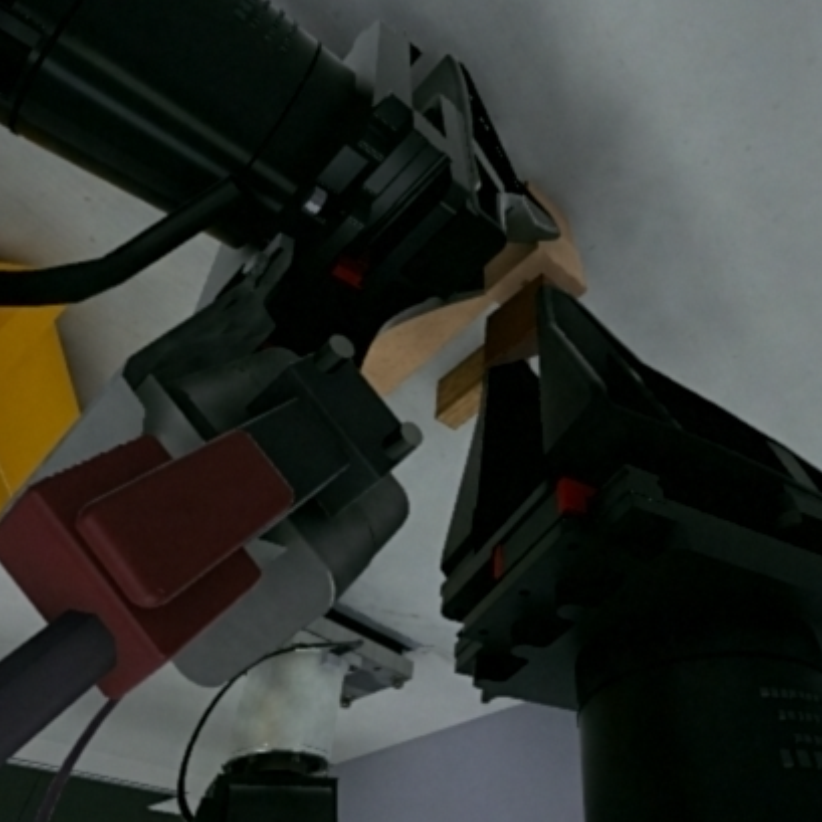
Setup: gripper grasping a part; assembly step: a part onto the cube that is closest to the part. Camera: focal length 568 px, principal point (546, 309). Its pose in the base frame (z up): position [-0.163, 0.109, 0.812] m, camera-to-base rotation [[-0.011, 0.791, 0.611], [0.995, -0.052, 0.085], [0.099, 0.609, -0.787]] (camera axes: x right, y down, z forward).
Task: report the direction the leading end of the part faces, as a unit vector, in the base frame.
[0.00, 0.05, -1.00]
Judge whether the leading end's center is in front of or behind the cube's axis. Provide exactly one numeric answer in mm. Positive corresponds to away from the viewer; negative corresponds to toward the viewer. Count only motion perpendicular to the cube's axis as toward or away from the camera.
-0.2
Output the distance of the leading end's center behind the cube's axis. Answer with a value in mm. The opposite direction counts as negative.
-0.2
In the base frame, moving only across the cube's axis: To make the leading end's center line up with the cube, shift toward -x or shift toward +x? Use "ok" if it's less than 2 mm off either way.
ok
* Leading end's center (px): (538, 315)
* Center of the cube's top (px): (537, 292)
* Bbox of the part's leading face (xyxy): [484, 271, 591, 355]
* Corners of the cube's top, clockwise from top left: (483, 294), (538, 247), (589, 291), (535, 333)
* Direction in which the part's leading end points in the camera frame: [-0.05, -0.61, 0.79]
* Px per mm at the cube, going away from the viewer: 2.0
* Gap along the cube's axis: 14.8 mm
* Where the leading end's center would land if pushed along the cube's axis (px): (535, 292)
